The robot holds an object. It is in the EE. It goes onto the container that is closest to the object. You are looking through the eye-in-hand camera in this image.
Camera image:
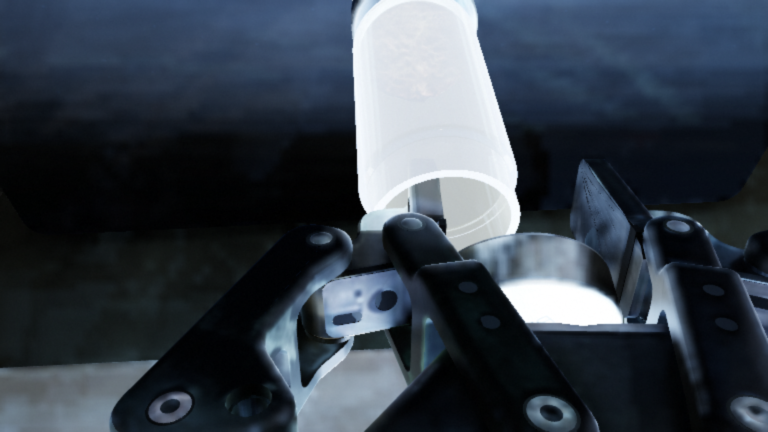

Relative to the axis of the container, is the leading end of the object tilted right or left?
right
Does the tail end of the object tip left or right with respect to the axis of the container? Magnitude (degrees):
4° left
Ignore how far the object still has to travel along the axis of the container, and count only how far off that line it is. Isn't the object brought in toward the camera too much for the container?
No
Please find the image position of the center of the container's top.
(444, 225)
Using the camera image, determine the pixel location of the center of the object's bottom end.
(517, 289)
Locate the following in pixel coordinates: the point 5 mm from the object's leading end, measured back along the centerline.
(520, 306)
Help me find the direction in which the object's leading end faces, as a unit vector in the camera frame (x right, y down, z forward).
[0.02, -0.74, 0.67]
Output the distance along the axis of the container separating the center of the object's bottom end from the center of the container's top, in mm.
14.9
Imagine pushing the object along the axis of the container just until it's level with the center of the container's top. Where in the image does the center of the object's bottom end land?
(506, 243)
